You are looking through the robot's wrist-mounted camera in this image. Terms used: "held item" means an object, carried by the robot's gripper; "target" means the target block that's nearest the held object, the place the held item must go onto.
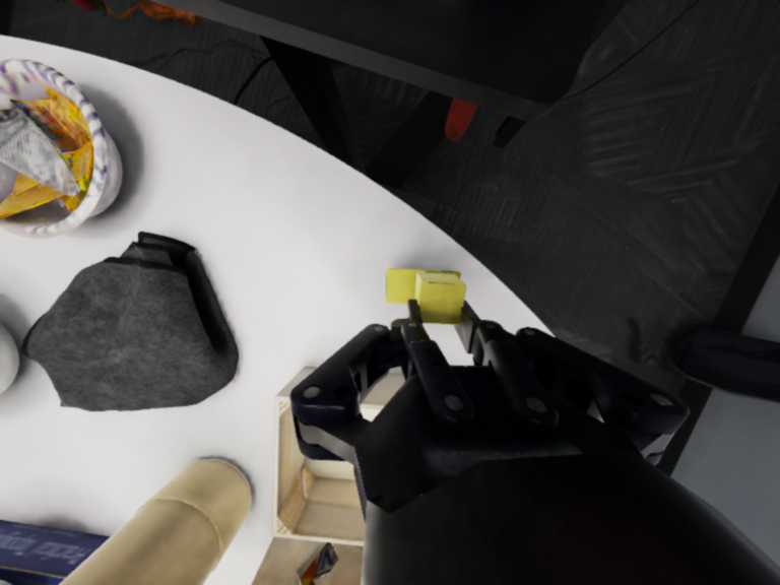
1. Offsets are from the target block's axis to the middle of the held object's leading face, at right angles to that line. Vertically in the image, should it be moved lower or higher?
Higher
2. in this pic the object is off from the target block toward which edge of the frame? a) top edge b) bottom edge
b
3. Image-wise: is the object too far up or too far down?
Too far down
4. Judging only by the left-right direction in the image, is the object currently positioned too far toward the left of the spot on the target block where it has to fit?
No
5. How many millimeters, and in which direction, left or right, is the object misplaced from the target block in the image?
8.6 mm, right
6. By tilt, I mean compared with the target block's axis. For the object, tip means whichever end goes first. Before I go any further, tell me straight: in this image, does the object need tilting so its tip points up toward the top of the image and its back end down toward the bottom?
No
